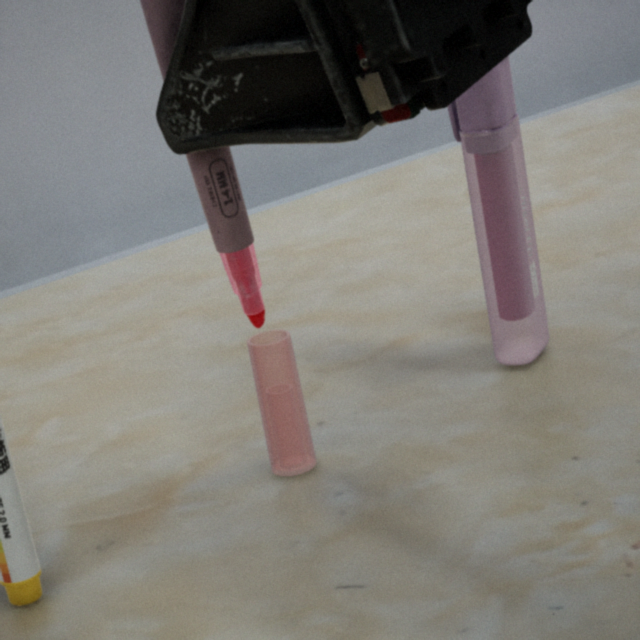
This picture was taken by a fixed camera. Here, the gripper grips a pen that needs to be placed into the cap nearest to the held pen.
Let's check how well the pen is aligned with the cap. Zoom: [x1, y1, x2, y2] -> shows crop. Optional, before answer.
[170, 200, 340, 370]
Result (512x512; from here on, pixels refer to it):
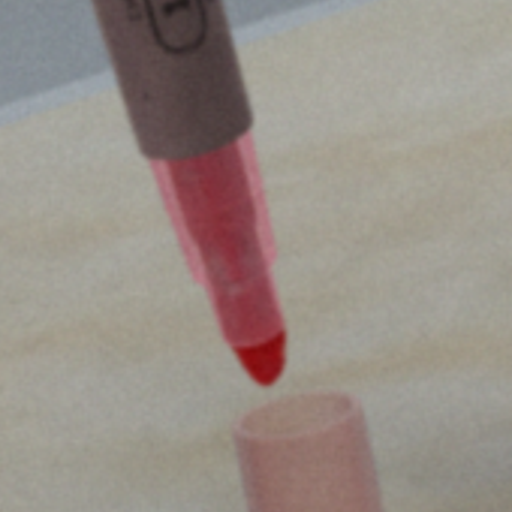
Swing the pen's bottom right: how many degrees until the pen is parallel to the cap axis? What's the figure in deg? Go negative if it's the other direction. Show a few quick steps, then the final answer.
Bottom at (270, 384)
30 mm back along its center line: (186, 98)
If it were straight, that would be at (209, 82)
The difference has a component of 25.5 px left
At about 10.85 px/mm, that's 25.5 / 10.85 = 2.4 mm
Its tail end leans asin(2.4 / 30) = 5° that way, so its bottom points right
=> -5
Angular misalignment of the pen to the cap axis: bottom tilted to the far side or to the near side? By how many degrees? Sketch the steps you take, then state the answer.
If it were straight, the pen would be seen about 72° from end-on
It's seen about 66° from end-on
Its tail end leans 72 - 66 = 6° to the near side, so its bottom points to the far side
=> far side, 6 deg
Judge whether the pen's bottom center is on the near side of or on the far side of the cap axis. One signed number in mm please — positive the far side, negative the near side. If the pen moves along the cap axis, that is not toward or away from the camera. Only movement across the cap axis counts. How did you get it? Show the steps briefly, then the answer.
Bottom at (270, 384), cap at (296, 414)
Gap along the axis ≈ 3.7 mm
Pushed straight in, it lands at (277, 421)
Its miss has a component of 2.6 px to the near side
Scale that way ≈ 3.37 px/mm
Offset = 2.6 / 3.37 = 0.8 mm
=> -0.8
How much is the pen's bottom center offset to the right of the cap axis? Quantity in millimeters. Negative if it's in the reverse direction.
-1.9
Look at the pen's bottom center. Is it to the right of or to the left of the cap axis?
left
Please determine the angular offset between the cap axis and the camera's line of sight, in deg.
71 deg
